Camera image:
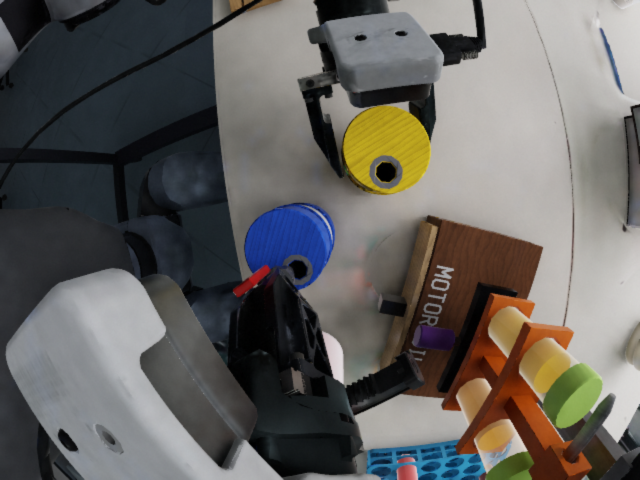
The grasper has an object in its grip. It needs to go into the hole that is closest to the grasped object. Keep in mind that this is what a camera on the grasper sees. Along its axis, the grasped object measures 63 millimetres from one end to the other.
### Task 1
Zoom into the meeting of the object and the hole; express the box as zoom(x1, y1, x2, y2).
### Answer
zoom(240, 220, 340, 320)
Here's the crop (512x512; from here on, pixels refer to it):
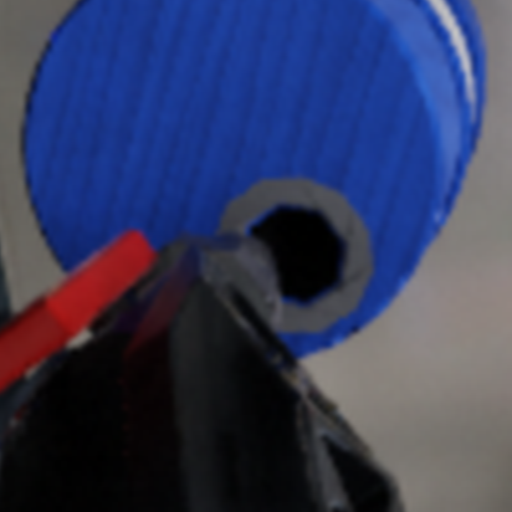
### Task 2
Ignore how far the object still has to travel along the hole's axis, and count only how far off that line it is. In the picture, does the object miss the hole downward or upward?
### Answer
It misses downward in the picture.
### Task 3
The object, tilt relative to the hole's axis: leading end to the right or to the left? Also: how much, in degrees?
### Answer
0.7° right
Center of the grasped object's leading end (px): (242,267)
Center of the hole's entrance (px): (292,256)
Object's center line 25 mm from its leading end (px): (192,323)
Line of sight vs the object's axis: 21.5°
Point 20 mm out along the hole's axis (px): (260,300)
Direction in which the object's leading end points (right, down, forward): [0.13, -0.17, 0.98]
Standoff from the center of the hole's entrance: 1.0 mm
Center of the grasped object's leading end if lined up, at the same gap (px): (291,258)
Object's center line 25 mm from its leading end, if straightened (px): (195,325)
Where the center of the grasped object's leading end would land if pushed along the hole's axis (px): (243,265)
